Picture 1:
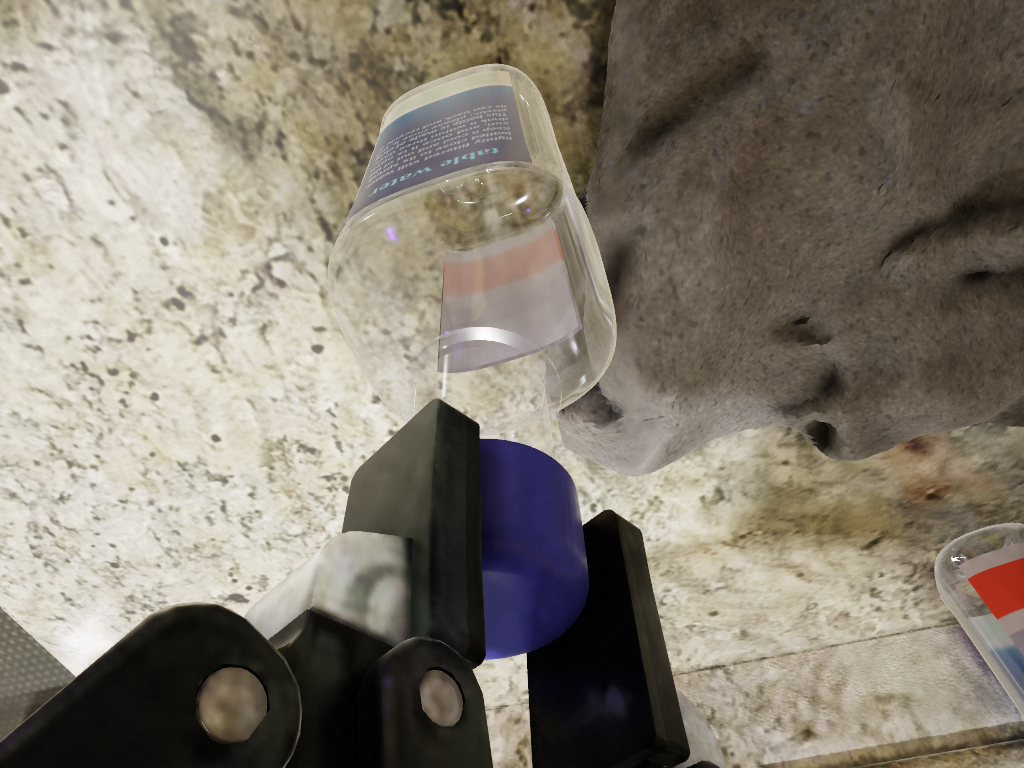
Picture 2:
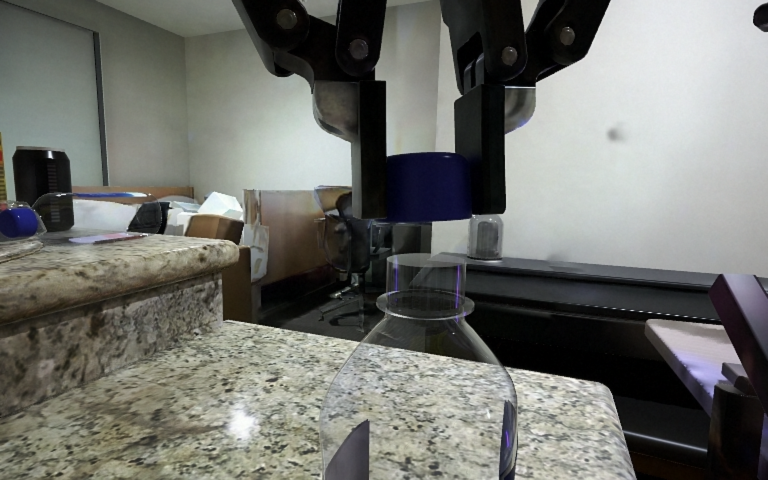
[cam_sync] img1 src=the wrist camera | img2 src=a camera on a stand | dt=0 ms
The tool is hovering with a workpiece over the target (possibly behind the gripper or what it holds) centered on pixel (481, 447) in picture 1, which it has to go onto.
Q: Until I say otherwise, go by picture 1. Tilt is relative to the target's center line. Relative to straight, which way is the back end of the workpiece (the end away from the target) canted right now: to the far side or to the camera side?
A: Far side
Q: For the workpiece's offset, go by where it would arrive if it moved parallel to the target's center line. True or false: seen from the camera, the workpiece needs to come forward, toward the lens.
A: True
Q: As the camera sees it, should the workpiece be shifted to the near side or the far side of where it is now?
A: the near side
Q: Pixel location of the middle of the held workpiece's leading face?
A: (482, 506)
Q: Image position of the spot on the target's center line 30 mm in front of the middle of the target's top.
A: (483, 584)
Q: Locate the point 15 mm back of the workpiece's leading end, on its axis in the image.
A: (483, 584)
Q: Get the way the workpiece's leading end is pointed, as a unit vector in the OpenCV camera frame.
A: [-0.05, -0.63, 0.77]
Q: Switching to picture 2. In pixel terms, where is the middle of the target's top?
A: (426, 259)
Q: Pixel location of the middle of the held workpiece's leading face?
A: (422, 220)
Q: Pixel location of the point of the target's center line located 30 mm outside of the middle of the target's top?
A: (429, 164)
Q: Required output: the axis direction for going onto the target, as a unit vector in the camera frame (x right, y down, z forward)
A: [-0.02, 0.99, 0.13]
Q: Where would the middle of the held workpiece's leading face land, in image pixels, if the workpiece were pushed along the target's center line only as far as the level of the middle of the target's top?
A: (421, 258)
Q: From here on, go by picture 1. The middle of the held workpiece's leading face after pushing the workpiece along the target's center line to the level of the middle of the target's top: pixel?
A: (481, 455)
